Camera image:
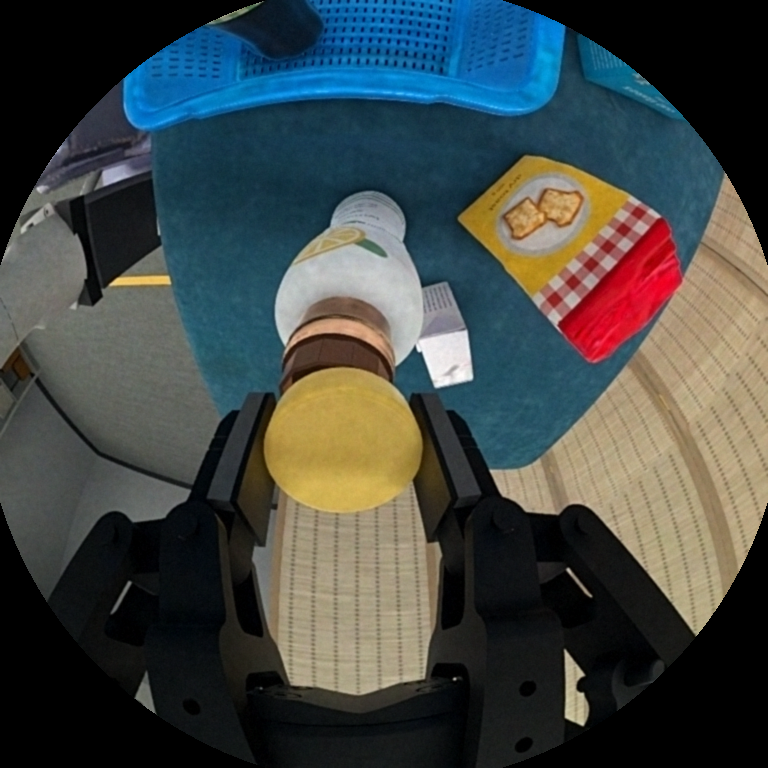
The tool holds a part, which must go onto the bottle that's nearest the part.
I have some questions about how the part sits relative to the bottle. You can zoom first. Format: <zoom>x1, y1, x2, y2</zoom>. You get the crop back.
<zoom>200, 310, 450, 560</zoom>
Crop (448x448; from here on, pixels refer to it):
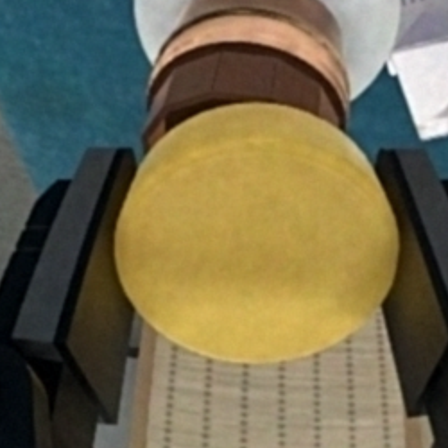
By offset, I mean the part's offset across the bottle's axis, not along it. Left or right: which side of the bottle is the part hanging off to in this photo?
right
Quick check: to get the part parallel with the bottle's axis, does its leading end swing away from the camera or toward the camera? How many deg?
toward, 25°
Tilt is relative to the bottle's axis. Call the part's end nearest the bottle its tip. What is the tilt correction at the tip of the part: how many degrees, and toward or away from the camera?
25° toward the camera
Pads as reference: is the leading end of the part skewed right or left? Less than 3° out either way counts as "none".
none
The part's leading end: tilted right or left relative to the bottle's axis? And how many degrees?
left, 4°
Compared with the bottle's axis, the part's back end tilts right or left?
right
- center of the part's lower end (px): [255, 219]
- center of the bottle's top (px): [237, 165]
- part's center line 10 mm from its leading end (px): [257, 257]
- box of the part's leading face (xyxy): [131, 100, 379, 310]
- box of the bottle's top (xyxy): [140, 92, 336, 219]
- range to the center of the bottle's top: 8.6 cm
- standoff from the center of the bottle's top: 10.5 mm
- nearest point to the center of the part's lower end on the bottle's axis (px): [229, 216]
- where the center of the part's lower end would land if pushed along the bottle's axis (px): [261, 168]
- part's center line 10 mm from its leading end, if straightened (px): [249, 275]
